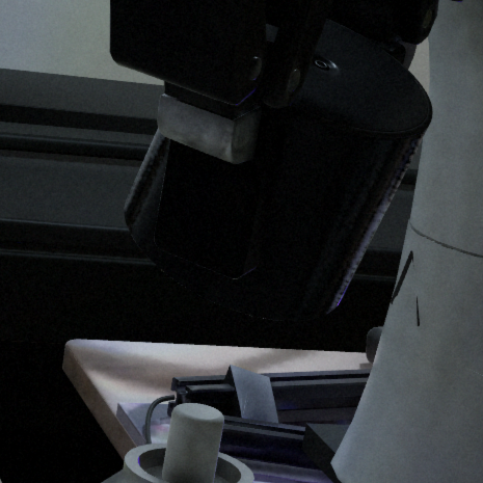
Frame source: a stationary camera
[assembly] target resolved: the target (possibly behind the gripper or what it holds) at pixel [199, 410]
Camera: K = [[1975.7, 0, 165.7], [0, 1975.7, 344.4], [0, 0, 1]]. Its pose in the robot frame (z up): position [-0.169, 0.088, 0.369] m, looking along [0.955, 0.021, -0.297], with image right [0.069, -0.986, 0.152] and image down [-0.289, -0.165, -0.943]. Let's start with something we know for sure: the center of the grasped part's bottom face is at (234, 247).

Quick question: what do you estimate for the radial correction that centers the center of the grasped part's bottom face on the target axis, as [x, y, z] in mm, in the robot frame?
[2.0, 1.8, 0.0]
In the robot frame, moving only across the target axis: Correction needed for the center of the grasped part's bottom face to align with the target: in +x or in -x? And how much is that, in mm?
+x, 2.0 mm
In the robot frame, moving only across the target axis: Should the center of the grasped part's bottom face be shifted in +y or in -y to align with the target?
+y
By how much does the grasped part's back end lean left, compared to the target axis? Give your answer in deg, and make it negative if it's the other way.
-14
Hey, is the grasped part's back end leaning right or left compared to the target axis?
right
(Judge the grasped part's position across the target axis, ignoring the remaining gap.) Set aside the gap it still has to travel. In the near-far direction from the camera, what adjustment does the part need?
Move it farther from the camera.
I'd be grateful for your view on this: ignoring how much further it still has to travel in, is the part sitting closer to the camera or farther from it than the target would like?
closer
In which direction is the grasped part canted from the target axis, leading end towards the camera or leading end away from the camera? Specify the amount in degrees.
away, 15°
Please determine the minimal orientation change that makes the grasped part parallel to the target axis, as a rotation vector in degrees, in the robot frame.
[-14, 15, 0]
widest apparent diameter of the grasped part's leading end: 237 px
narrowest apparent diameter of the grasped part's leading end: 112 px
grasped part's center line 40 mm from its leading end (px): (307, 94)
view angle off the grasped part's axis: 62°
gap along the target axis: 39.4 mm
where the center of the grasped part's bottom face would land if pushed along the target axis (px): (206, 414)
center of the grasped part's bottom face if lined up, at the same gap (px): (227, 243)
